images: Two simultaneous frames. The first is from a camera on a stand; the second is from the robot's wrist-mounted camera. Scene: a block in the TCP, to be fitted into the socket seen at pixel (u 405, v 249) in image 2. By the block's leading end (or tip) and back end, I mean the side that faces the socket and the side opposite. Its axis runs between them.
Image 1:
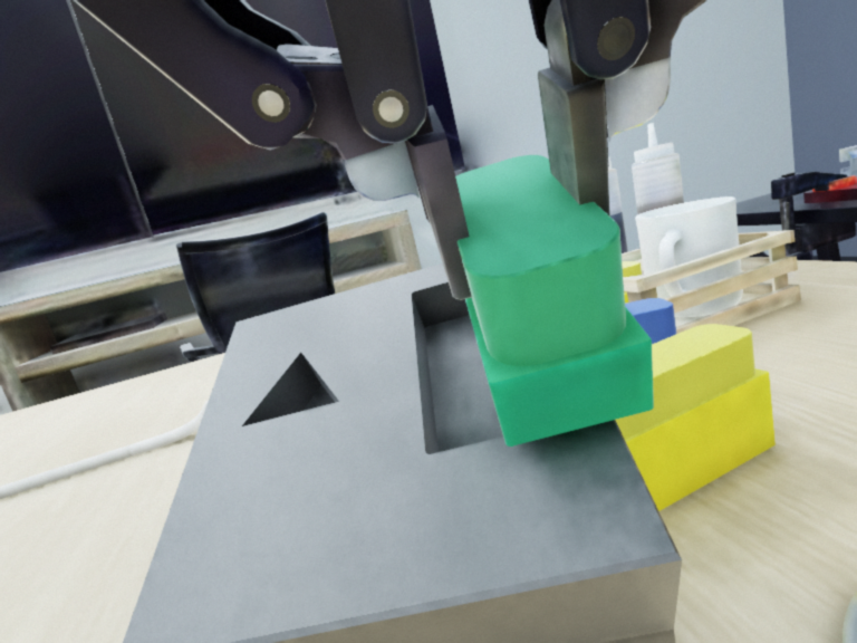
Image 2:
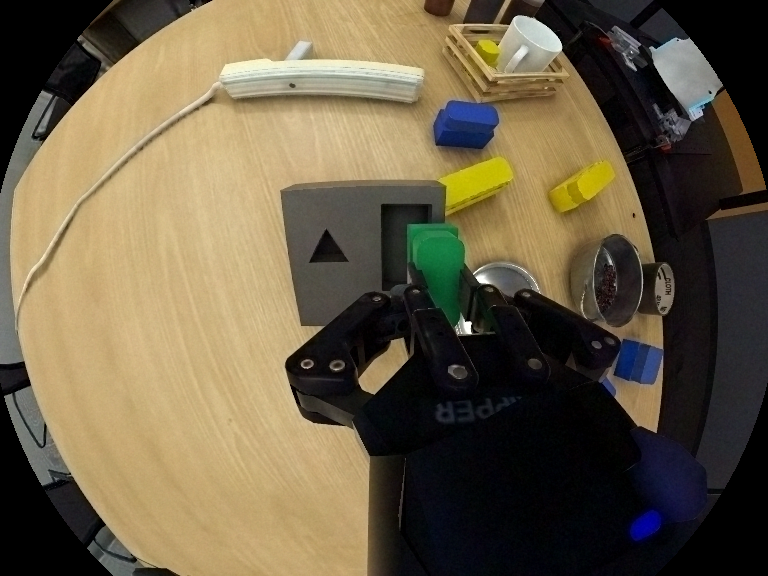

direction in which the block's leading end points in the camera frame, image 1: [0.27, 0.79, 0.54]
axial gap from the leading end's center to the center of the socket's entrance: 0.0056 m
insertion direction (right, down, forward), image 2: [-0.01, -0.47, 0.88]
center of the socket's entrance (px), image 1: (475, 343)
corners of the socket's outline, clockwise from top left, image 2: (380, 203), (432, 204), (427, 290), (381, 291)
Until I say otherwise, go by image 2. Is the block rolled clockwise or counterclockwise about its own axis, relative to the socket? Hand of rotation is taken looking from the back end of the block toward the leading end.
counterclockwise
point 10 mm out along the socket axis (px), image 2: (407, 254)
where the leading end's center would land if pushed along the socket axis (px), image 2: (427, 264)
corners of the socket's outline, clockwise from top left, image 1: (411, 292), (510, 264), (571, 420), (425, 455)
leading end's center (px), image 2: (429, 267)
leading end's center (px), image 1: (539, 340)
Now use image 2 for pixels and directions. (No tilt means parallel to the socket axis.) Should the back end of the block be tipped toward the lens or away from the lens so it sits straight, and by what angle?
Away from the lens, 5.5°
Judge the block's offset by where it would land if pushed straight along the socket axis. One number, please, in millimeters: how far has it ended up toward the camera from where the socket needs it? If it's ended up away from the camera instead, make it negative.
-16.0 mm
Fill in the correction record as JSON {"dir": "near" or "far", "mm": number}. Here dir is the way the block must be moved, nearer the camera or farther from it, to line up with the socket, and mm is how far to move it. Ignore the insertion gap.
{"dir": "near", "mm": 16.0}
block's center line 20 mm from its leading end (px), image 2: (434, 276)
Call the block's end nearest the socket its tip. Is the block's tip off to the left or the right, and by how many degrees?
The left, 2.3°
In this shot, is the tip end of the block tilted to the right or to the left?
It's tilted to the left.
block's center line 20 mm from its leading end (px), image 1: (527, 276)
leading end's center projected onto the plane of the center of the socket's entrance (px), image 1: (542, 355)
